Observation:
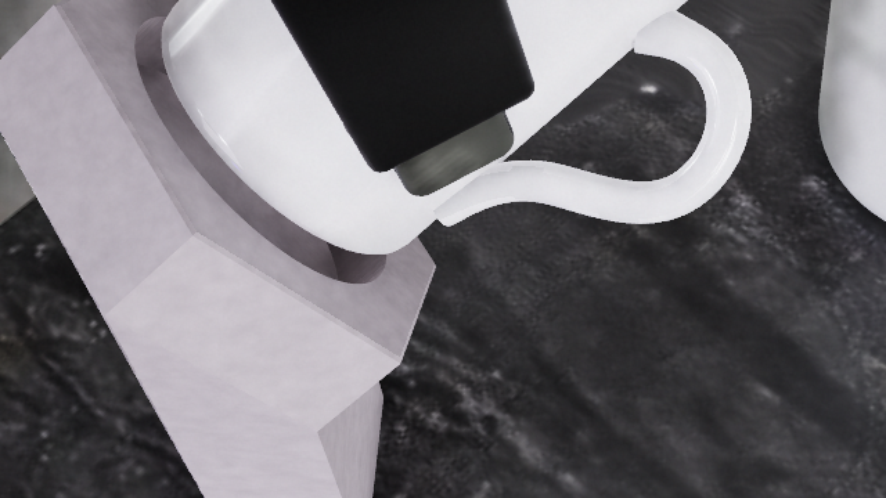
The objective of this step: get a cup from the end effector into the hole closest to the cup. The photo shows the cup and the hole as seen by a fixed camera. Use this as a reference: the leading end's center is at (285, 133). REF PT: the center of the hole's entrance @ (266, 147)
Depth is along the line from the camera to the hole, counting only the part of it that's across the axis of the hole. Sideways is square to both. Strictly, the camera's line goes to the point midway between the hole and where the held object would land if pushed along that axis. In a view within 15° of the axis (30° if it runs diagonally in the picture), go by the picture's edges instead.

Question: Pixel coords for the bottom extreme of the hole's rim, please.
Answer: (382, 272)

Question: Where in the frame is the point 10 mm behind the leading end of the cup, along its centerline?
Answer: (318, 100)

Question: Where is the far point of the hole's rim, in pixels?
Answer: (307, 110)

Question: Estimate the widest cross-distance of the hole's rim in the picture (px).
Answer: 345

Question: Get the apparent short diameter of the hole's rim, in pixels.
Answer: 122

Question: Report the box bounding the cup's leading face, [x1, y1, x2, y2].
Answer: [157, 13, 403, 259]

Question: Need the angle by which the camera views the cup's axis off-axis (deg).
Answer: 67.5

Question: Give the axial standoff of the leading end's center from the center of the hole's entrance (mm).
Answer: 4.5

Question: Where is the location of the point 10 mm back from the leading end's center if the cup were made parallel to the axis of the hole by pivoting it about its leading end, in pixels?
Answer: (320, 101)

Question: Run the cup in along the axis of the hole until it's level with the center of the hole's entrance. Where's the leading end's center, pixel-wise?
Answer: (270, 147)

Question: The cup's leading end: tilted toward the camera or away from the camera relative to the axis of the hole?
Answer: away

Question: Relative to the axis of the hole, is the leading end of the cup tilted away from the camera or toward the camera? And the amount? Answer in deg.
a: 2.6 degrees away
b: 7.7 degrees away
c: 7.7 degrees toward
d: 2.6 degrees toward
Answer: a

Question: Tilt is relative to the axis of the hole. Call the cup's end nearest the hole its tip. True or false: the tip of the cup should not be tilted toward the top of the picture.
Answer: False

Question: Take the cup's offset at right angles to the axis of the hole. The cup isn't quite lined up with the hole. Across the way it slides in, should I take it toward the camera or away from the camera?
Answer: toward

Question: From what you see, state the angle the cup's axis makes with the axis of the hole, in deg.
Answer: 3.6
